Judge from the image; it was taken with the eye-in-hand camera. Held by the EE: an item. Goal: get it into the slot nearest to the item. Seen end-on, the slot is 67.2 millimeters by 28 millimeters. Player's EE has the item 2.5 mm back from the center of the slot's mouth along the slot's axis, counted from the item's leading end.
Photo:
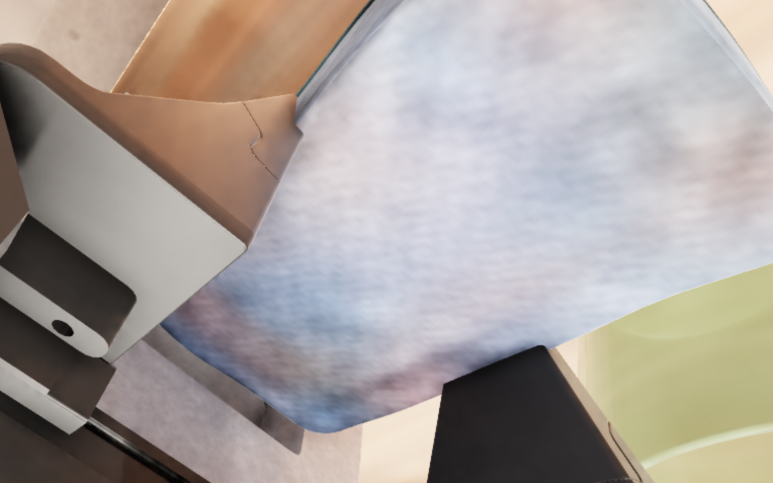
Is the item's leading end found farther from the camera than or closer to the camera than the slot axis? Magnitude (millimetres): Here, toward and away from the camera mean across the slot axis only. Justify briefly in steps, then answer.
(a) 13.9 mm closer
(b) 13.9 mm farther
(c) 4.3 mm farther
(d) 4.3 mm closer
Leading end at (235, 339), slot at (220, 349)
Gap along the axis ≈ 2.5 mm
Pushed straight in, it lands at (229, 343)
Its miss has a component of 10.4 px farther from the camera
Scale that way ≈ 2.41 px/mm
Offset = 10.4 / 2.41 = 4.3 mm
Final answer: c

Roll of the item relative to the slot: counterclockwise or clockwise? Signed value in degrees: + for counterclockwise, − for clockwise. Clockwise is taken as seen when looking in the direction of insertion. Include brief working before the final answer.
Across its leading end, its midline runs from (157, 281) to (307, 393)
Matched to the slot, that would run from (156, 284) to (307, 390)
So it's rolled about 2° clockwise
Final answer: -2

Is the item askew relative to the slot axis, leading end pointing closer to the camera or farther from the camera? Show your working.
If it were straight, the item would be seen about 51° from end-on
It's seen about 45° from end-on
Its rear end leans 51 - 45 = 6° closer to the camera, so its leading end points farther from the camera
Final answer: farther
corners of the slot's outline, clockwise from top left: (139, 237), (312, 380), (299, 459), (100, 309)
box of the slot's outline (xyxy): [100, 237, 312, 459]
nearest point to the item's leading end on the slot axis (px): (226, 345)
